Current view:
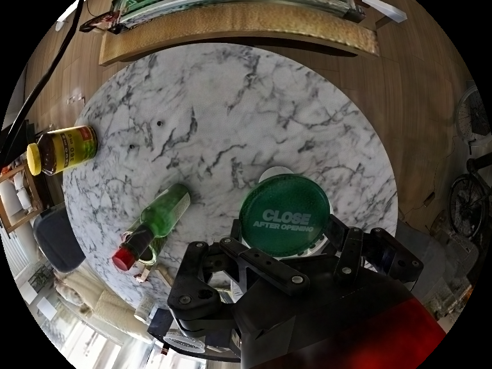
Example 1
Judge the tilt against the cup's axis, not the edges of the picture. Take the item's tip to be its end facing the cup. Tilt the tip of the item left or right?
Right

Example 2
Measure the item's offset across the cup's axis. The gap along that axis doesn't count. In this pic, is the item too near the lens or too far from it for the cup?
Too near

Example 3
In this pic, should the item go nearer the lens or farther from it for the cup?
Farther
